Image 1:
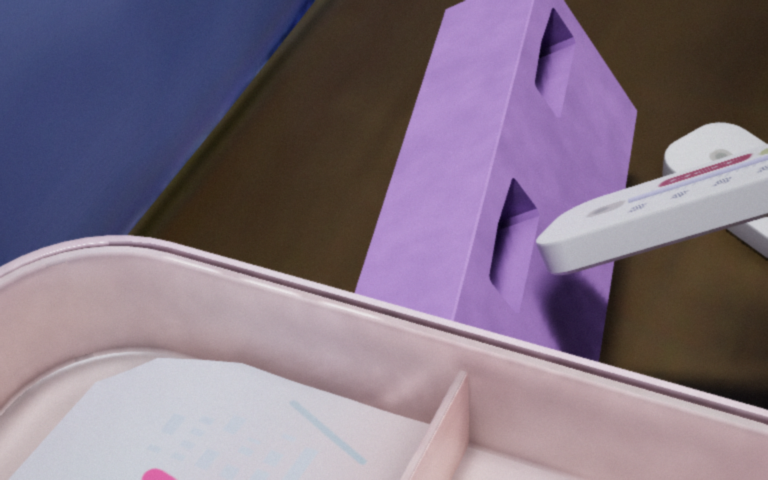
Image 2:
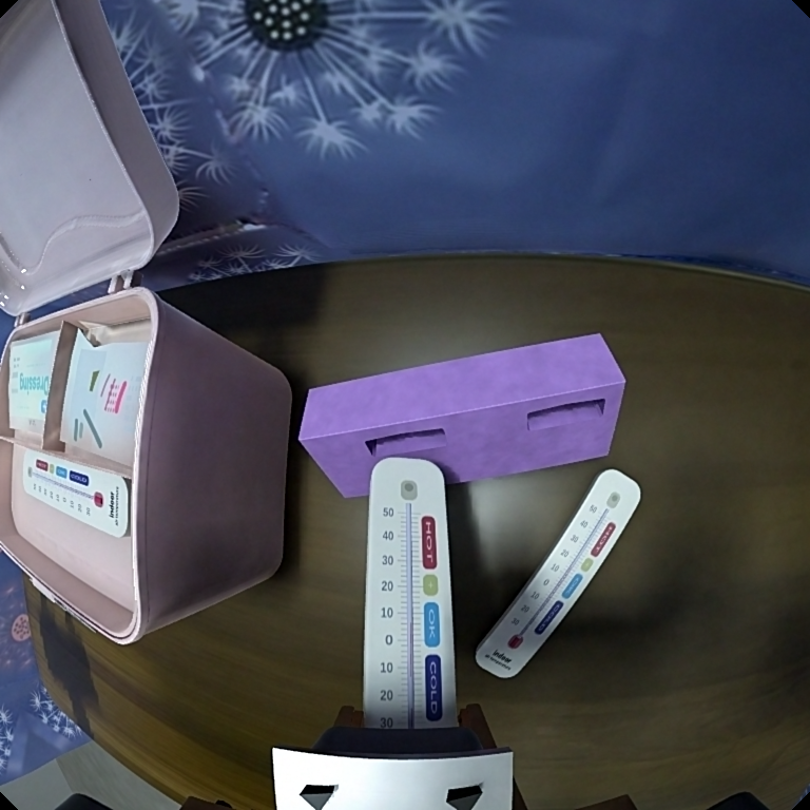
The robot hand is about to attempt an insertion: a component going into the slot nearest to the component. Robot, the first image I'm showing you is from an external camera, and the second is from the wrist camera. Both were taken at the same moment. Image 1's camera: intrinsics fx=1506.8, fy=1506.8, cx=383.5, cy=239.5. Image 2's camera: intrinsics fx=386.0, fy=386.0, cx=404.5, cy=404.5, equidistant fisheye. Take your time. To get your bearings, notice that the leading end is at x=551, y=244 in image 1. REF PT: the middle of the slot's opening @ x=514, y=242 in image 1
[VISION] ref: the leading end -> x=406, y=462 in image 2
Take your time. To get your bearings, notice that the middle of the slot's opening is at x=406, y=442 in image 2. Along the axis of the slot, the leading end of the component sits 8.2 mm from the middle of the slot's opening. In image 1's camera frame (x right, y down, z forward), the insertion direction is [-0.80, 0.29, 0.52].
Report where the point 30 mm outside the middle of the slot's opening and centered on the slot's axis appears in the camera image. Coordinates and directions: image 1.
x=627, y=204
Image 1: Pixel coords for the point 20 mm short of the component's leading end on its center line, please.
x=628, y=221
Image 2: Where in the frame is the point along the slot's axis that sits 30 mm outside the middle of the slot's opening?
x=406, y=502
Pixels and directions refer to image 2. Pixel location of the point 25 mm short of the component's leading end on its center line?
x=407, y=514
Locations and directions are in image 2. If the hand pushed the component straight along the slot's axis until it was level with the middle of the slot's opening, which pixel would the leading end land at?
x=406, y=447
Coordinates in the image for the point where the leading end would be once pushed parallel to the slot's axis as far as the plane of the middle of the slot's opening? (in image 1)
x=521, y=254
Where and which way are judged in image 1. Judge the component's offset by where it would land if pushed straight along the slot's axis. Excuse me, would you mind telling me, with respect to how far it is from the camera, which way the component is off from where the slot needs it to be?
Too far from the camera
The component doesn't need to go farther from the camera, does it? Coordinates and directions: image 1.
No, it doesn't.
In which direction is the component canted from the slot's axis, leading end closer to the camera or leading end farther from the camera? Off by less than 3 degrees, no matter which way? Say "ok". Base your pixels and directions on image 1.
ok
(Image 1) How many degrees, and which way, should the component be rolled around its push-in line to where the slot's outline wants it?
24° counterclockwise.
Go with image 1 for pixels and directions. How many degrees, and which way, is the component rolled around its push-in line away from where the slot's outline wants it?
24° clockwise.
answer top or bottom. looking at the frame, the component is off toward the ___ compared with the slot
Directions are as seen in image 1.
bottom
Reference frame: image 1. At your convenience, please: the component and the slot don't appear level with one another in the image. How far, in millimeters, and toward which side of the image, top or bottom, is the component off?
Toward the bottom, 3.2 mm
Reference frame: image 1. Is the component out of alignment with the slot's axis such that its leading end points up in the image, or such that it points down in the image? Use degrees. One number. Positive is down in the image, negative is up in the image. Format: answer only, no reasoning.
-1
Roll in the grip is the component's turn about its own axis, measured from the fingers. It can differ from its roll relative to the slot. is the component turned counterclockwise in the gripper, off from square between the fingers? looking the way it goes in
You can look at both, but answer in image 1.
no
